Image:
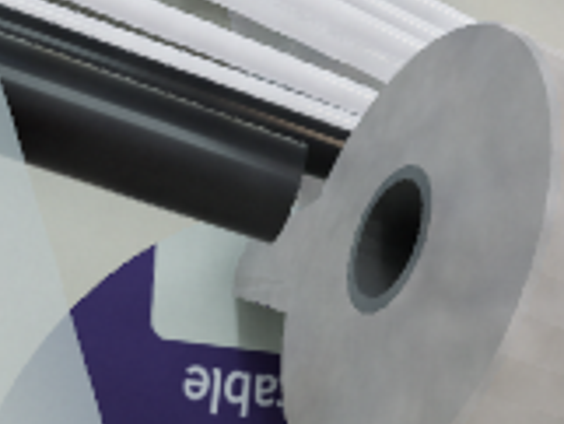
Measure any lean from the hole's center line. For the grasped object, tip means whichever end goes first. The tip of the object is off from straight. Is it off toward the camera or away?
toward
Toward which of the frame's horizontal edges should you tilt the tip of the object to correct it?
Toward the bottom edge
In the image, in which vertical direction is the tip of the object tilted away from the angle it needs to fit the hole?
Up
